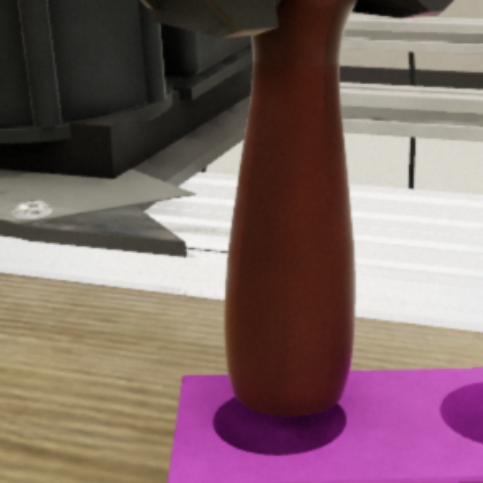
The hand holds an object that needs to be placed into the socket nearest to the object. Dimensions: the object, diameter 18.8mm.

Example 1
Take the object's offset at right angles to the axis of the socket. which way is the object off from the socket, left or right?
right

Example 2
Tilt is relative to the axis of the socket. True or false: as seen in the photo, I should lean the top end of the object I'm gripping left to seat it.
True

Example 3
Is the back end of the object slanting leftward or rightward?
It slants rightward.

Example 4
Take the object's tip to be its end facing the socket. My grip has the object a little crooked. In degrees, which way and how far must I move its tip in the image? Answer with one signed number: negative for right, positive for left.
-2°

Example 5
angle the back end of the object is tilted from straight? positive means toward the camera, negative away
-2°

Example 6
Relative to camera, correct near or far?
Near

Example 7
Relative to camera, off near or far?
Far
